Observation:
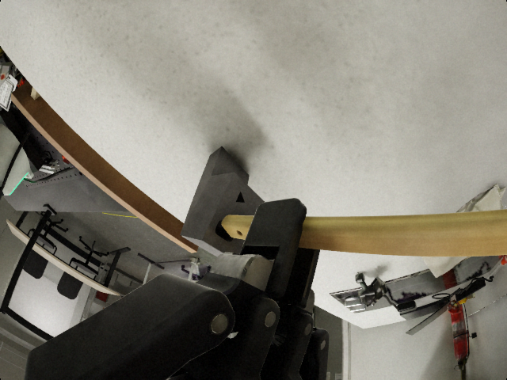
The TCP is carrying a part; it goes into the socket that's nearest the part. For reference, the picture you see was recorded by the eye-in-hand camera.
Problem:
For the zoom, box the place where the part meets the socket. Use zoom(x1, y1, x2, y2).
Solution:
zoom(180, 180, 280, 280)
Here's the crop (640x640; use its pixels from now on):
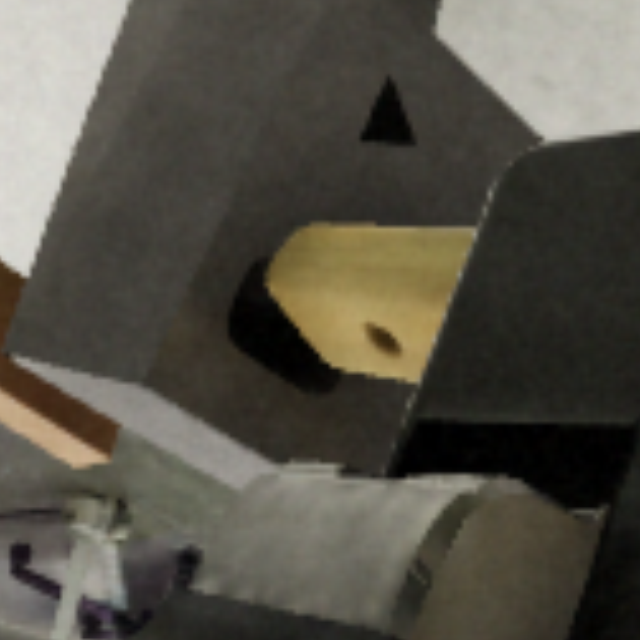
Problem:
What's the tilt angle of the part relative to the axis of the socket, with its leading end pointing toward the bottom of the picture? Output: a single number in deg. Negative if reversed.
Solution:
0
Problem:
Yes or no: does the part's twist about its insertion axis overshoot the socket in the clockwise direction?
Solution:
Yes
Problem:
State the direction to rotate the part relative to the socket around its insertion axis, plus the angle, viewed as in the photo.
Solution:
counterclockwise, 17°
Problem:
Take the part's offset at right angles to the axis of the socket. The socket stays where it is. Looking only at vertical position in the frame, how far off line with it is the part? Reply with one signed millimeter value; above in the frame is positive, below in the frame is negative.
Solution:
+3 mm
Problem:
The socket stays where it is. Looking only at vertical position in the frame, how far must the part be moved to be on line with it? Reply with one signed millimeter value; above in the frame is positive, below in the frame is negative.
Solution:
-3 mm
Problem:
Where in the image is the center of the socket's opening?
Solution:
(294, 328)
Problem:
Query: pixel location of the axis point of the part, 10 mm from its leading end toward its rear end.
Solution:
(385, 303)
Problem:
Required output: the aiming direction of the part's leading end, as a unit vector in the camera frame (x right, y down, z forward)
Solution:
[-0.69, 0.06, 0.72]
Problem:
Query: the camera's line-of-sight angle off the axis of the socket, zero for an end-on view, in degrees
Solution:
40
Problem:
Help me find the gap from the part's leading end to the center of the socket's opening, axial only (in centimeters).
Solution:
0.2
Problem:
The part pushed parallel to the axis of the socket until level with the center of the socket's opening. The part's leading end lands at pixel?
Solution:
(297, 294)
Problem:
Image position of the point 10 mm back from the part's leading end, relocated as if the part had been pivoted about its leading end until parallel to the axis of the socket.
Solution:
(390, 304)
